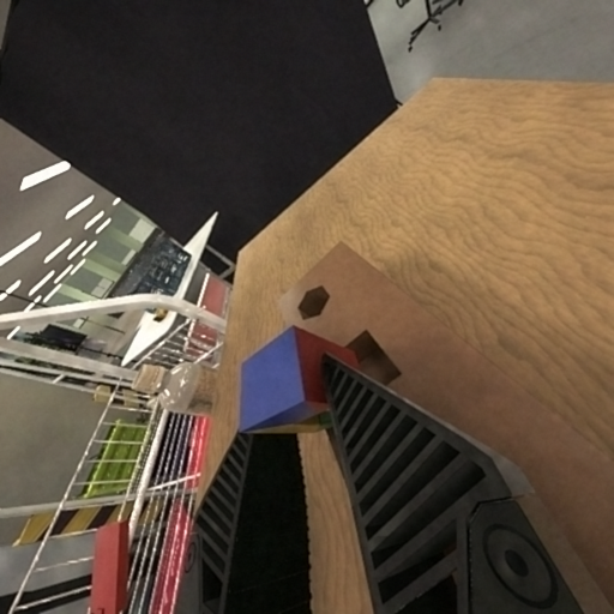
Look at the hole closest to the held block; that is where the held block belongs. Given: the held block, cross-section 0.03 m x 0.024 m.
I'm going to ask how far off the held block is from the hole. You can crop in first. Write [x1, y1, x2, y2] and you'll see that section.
[250, 320, 480, 550]
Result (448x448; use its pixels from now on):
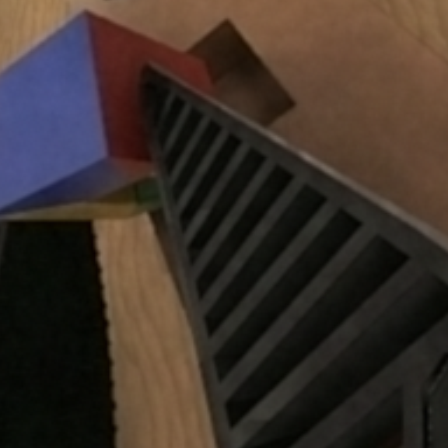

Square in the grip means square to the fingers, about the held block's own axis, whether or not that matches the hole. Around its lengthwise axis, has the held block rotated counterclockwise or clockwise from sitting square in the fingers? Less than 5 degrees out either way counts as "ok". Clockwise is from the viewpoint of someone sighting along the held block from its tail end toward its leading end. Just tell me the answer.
ok

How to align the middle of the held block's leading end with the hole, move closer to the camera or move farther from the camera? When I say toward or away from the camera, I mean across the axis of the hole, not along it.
closer

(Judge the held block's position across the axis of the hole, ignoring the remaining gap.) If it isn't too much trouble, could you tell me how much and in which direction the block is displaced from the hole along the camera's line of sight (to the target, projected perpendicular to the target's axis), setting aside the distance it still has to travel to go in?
2.0 mm away from the camera

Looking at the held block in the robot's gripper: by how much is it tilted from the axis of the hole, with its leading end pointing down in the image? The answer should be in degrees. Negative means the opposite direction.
-6

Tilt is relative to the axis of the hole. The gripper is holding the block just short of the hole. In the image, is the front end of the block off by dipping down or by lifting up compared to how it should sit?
up

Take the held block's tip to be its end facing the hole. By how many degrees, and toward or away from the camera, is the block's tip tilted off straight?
3 degrees, toward the camera.

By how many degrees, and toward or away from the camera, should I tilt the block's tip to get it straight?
3 degrees, away from the camera.

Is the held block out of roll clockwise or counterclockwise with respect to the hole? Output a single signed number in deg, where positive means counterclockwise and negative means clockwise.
-14

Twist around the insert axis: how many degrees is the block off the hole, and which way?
14°, clockwise
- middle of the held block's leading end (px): (165, 139)
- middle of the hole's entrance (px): (203, 99)
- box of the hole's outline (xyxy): [131, 16, 297, 193]
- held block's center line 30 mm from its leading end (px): (60, 118)
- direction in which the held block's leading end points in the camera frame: [0.69, 0.38, 0.62]
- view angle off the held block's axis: 38 degrees
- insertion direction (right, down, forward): [0.61, 0.47, 0.64]
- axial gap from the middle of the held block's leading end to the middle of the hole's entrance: 4.7 mm
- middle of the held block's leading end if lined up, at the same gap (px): (193, 93)
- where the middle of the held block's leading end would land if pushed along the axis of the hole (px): (176, 143)
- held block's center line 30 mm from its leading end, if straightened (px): (73, 102)
